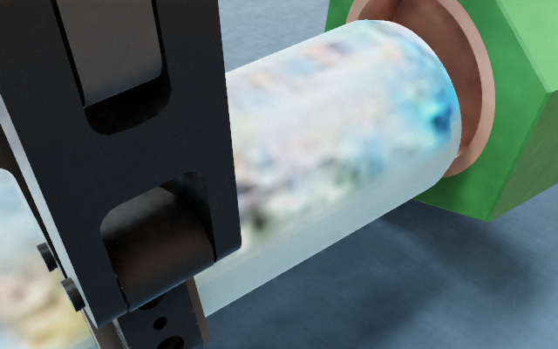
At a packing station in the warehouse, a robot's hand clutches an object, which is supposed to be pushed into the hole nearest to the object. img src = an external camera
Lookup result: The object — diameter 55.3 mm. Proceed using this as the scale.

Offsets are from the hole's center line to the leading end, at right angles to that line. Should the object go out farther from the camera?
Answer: No
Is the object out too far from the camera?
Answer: Yes
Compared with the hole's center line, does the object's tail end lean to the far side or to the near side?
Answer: far side
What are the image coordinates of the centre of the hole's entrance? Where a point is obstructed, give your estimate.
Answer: (409, 79)
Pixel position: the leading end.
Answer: (400, 100)
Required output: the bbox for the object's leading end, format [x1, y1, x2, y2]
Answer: [347, 19, 463, 176]
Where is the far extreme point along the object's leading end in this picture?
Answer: (357, 115)
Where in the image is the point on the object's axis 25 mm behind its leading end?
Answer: (336, 131)
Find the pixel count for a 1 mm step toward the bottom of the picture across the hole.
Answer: 3.2
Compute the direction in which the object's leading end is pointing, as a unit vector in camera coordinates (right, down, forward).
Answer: [0.82, -0.41, 0.40]
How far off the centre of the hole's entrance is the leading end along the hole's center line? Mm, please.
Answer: 4.8 mm
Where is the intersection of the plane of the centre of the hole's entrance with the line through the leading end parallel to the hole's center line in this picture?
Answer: (411, 96)
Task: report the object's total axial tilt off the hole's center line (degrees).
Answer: 5
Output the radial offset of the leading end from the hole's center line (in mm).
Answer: 5.4
